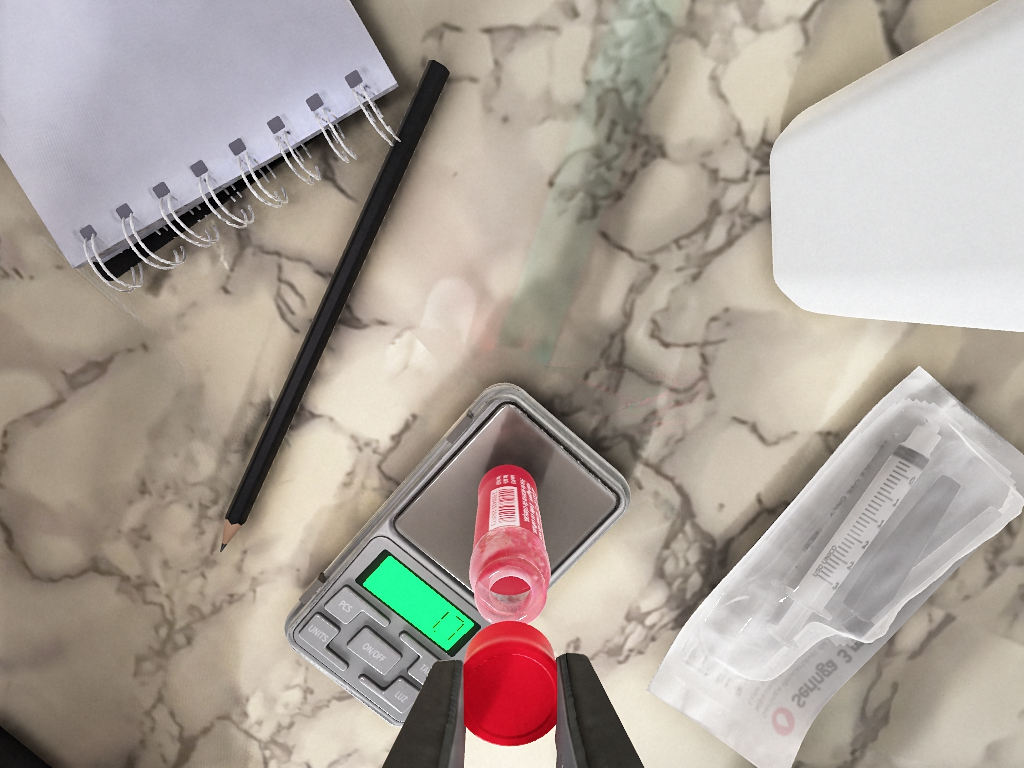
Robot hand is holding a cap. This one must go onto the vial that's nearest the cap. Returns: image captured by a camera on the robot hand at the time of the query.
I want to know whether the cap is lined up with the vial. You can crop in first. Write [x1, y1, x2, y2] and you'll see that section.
[410, 508, 670, 768]
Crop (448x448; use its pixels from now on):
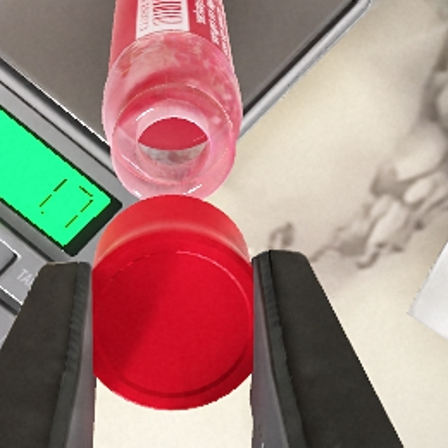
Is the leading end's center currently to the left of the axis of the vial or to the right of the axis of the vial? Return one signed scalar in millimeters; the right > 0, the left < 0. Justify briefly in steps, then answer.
Leading end at (172, 265), vial at (173, 154)
Gap along the axis ≈ 20.7 mm
Pushed straight on, it lands at (169, 152)
Its miss has a component of 4.0 px to the left
Scale that way ≈ 8.04 px/mm
Offset = 4.0 / 8.04 = 0.5 mm
Answer: -0.5
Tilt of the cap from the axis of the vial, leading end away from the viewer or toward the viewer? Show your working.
If it were straight, the cap would be seen about 37° from end-on
It's seen about 34° from end-on
Its rear end leans 37 - 34 = 3° toward the viewer, so its leading end points away from the viewer
Answer: Away
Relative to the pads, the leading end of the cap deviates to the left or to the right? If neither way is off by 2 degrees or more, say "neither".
neither
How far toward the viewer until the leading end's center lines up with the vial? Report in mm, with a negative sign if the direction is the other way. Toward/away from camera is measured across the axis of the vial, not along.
-0.2
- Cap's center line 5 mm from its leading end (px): (172, 297)
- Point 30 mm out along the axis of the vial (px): (179, 335)
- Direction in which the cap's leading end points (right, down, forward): [-0.01, -0.12, 0.99]
